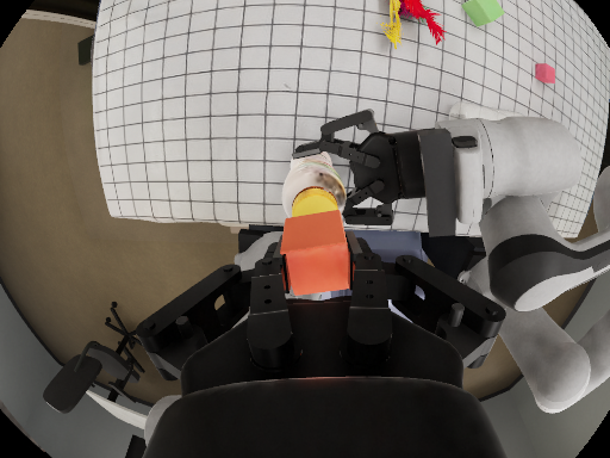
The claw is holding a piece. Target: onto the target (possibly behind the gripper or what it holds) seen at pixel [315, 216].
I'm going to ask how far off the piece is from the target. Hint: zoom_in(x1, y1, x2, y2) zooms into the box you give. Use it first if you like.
zoom_in(250, 160, 380, 290)
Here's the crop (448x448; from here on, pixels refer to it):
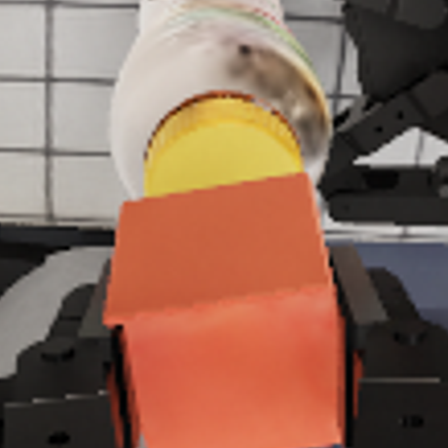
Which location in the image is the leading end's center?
(230, 261)
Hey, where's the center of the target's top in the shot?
(225, 196)
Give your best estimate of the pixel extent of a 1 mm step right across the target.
4.3
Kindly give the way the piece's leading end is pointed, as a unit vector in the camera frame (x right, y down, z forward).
[0.01, -0.56, 0.83]
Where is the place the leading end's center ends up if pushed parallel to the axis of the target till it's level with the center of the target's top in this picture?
(224, 183)
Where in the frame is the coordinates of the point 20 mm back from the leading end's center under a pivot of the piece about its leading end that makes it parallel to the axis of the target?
(233, 317)
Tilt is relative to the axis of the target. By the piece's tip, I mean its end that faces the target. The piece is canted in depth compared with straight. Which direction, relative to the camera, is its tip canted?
Toward the camera
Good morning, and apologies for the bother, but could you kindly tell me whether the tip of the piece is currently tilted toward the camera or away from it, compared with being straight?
Toward
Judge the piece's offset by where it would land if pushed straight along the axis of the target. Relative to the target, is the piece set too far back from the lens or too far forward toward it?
Too far forward toward the lens, 4 mm.
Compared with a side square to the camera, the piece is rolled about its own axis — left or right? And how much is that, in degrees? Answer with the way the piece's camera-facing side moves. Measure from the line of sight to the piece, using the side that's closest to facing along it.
8° left
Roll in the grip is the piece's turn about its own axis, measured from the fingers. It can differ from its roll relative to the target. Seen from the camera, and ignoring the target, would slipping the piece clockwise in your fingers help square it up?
Yes
